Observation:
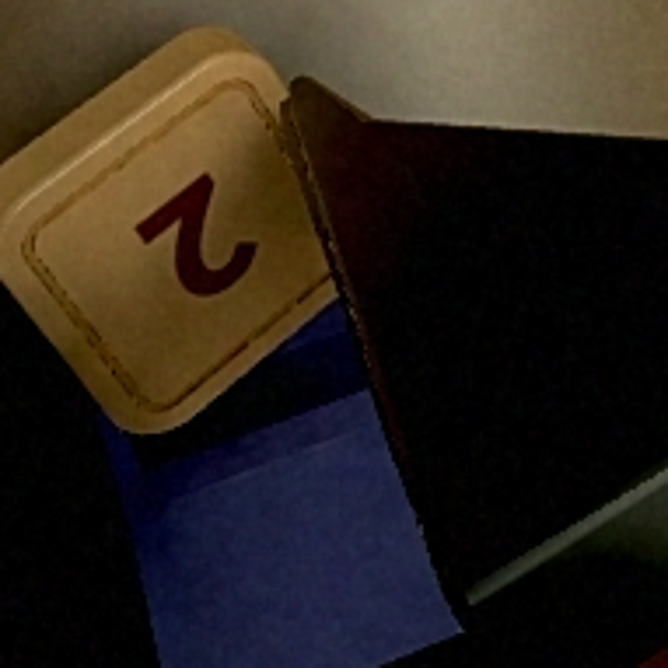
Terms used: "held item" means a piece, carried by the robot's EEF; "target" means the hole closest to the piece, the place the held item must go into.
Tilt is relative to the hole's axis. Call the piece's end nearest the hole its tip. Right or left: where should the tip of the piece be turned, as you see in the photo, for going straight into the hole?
left

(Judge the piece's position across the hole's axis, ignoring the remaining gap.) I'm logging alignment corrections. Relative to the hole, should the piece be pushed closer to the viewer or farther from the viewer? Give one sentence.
It should be pushed farther from the viewer.

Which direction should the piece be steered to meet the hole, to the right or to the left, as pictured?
It should be steered to the left.

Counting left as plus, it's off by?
-1.4 mm

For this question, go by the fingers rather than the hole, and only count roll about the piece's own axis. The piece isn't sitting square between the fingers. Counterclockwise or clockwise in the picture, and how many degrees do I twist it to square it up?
Clockwise, 13°

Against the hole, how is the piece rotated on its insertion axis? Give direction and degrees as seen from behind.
Anticlockwise 13°

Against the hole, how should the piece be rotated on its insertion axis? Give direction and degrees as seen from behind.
Clockwise 13°
